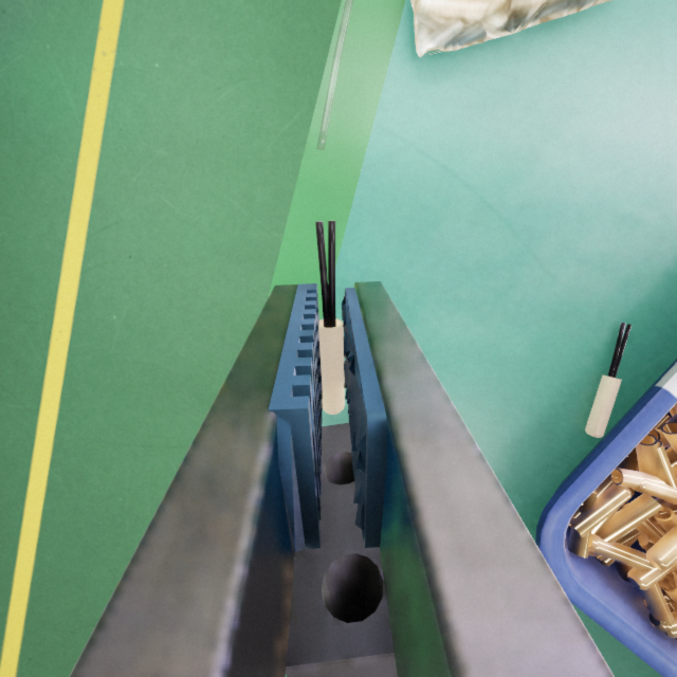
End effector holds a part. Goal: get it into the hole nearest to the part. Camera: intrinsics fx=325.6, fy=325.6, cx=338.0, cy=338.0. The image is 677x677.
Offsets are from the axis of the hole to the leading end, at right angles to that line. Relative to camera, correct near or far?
Far
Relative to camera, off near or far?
Near
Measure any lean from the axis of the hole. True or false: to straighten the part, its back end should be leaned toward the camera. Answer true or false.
false
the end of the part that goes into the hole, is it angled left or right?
left
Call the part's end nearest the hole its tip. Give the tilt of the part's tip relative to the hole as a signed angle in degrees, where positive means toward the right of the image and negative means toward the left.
-6°
